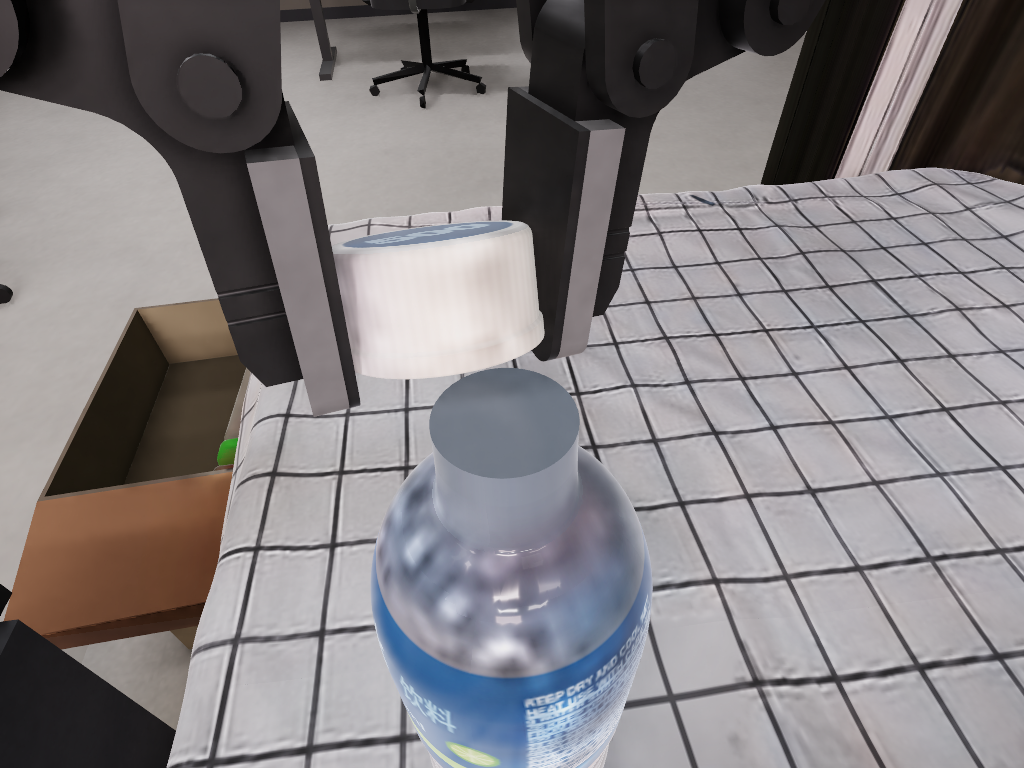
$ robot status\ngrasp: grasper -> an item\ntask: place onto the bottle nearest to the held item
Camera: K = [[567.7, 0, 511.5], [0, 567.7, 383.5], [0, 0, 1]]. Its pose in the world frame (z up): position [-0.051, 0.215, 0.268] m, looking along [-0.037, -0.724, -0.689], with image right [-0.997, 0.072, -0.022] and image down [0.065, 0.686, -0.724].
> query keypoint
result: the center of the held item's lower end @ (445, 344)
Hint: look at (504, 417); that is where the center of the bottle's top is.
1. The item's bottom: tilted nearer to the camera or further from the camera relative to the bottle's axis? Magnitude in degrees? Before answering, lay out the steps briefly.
If it were straight, the item would be seen about 51° from end-on
It's seen about 74° from end-on
Its upper end leans 74 - 51 = 23° further from the camera, so its bottom points nearer to the camera
Answer: nearer, 23 deg
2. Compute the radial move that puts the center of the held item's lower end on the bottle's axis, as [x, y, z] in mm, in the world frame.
[-8.5, 5.3, 0.0]
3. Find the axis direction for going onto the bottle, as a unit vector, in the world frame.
[0.00, 0.00, -1.00]
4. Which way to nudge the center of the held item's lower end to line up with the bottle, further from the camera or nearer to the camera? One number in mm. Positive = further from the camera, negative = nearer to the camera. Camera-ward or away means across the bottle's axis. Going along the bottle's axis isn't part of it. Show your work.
Bottom at (445, 344), bottle at (504, 417)
Gap along the axis ≈ 12.3 mm
Pushed straight on, it lands at (453, 399)
Its miss has a component of 23.5 px further from the camera
Scale that way ≈ 4.23 px/mm
Offset = 23.5 / 4.23 = 5.6 mm
Answer: -5.6
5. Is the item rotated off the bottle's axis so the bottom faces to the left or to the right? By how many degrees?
right, 3 deg
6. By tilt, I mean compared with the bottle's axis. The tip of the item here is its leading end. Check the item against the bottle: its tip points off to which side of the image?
Right
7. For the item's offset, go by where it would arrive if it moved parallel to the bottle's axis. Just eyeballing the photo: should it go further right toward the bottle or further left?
It should go further right.
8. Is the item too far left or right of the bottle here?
left
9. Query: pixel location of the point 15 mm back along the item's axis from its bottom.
(431, 247)
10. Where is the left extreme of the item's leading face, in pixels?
(346, 356)
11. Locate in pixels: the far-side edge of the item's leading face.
(449, 320)
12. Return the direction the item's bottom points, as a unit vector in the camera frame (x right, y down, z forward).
[0.11, 0.93, 0.35]
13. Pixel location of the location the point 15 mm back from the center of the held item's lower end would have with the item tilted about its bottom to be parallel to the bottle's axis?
(434, 261)
